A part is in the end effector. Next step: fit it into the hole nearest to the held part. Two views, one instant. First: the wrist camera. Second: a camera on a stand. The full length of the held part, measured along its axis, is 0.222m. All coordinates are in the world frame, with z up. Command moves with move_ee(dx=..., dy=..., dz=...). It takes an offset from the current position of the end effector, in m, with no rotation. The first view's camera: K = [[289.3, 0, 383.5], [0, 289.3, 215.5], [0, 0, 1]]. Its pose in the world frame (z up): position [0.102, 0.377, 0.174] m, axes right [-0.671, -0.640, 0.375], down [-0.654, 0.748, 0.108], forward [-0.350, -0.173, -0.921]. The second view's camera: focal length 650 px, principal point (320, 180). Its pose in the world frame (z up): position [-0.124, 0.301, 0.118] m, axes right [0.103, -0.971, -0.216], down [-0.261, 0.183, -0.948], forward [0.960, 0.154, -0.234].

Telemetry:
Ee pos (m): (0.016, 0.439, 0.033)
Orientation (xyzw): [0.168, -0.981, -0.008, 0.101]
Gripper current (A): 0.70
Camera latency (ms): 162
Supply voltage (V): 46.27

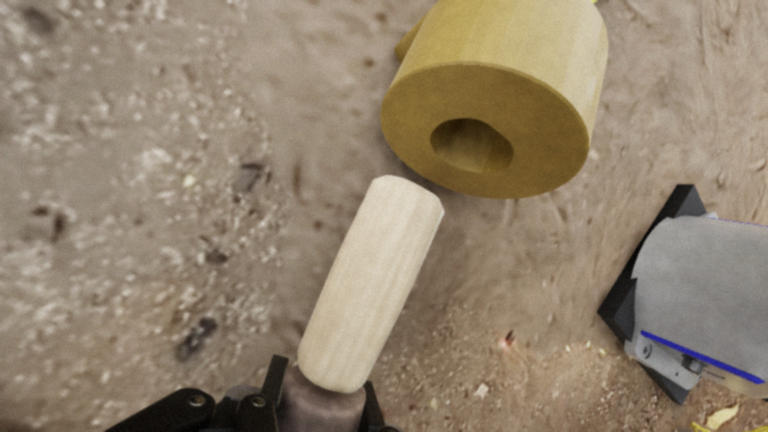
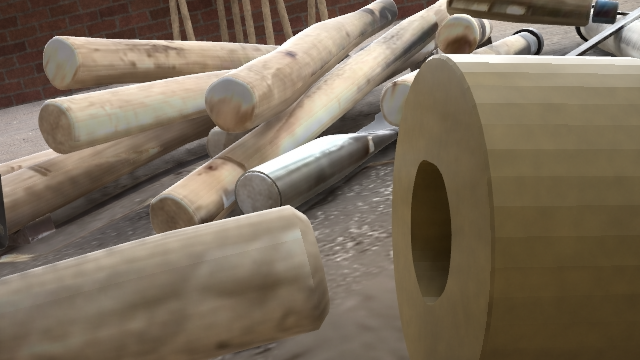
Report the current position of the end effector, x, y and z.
(0.016, 0.439, 0.033)
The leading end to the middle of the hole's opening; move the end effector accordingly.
move_ee(dx=-0.008, dy=-0.033, dz=0.007)
